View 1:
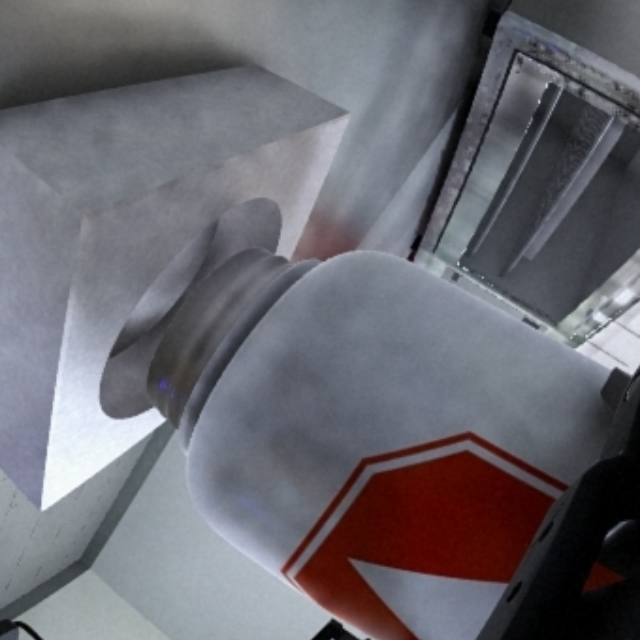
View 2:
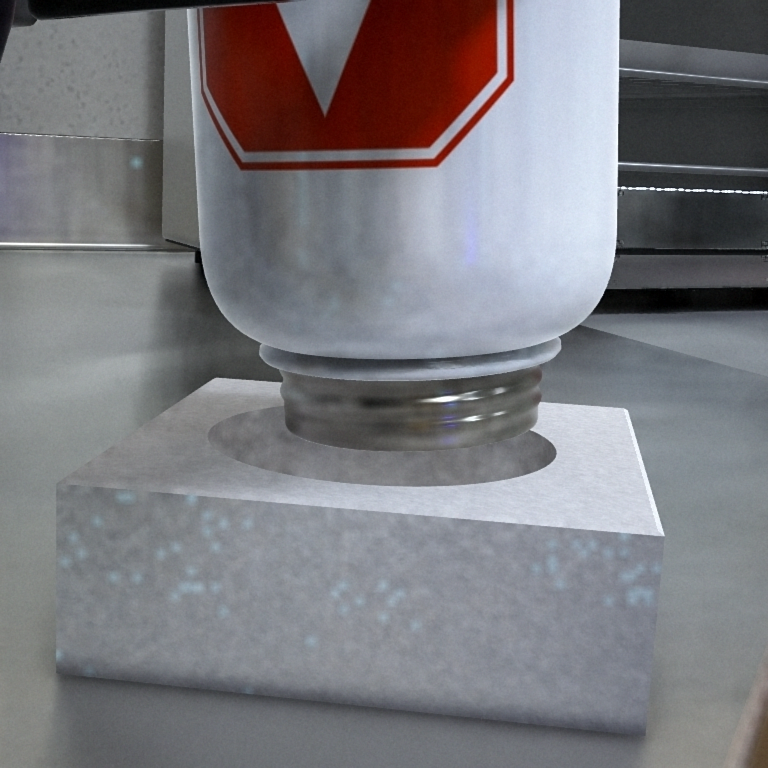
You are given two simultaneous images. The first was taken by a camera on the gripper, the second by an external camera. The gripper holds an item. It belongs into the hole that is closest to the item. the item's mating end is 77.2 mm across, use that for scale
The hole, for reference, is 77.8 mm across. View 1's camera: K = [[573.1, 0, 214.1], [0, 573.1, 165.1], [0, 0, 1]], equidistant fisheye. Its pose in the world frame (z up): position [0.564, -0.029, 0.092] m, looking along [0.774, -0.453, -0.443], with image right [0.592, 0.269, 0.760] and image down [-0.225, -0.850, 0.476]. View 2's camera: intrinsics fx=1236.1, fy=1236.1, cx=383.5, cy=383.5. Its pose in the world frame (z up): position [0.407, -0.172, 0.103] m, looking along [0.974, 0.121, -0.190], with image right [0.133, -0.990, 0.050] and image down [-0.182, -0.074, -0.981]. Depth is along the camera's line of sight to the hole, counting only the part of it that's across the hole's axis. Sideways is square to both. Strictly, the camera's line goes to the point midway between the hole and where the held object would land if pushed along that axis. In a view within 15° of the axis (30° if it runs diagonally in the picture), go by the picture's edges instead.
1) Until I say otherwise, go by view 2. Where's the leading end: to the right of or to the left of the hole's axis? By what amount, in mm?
6.3 mm right
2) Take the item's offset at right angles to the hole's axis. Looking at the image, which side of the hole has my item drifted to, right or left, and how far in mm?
Right, 6.3 mm
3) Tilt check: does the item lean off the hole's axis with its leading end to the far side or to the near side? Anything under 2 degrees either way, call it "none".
none
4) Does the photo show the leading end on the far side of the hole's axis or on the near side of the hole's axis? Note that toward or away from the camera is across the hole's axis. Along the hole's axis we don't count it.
Far side
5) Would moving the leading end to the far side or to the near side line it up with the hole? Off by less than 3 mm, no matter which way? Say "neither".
Near side
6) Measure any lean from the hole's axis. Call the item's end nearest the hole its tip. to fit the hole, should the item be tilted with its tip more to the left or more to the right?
left
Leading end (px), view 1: [212, 330]
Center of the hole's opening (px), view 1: [199, 315]
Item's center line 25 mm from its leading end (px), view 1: [281, 376]
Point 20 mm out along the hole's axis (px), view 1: [254, 356]
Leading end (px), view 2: [411, 420]
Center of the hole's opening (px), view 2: [382, 438]
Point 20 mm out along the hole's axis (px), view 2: [386, 351]
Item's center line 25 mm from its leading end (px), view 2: [409, 311]
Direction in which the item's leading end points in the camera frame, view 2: [0.03, 0.98, 0.20]
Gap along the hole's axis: 3.7 mm
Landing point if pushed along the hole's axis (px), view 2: [410, 436]
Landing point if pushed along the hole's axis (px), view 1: [203, 323]
